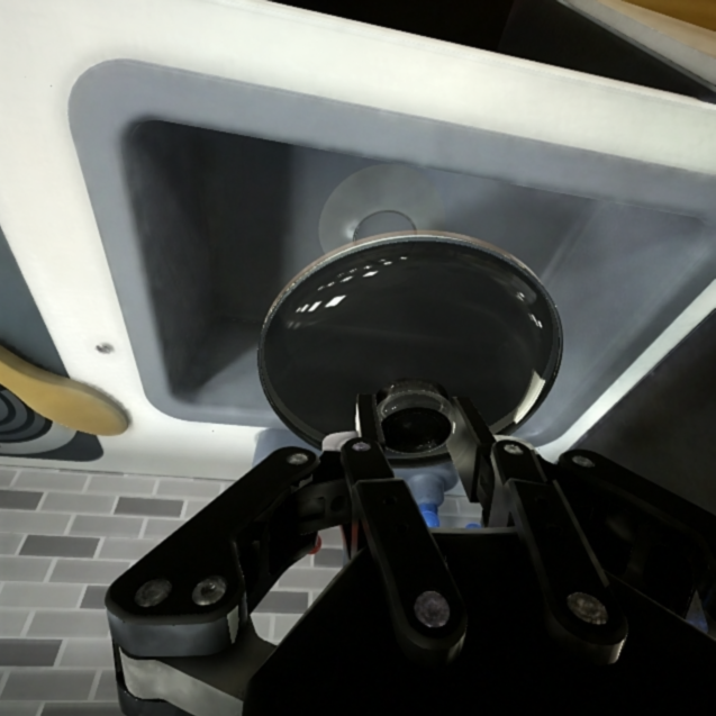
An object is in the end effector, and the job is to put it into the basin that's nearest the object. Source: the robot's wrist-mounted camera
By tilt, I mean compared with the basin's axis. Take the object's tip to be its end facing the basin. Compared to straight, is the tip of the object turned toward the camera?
No

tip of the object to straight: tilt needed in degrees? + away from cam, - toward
-5.2°

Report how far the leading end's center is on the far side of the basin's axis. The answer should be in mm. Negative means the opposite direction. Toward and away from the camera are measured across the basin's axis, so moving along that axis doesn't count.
-6

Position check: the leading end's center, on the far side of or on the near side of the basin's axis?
Near side
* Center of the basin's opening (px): (401, 332)
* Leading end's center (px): (406, 365)
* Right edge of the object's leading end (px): (556, 347)
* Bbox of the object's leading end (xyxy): [260, 230, 557, 451]
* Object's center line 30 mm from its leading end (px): (413, 420)
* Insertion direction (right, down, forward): [-0.02, -0.74, 0.67]
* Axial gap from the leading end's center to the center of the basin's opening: 27 mm
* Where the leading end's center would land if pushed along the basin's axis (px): (400, 322)
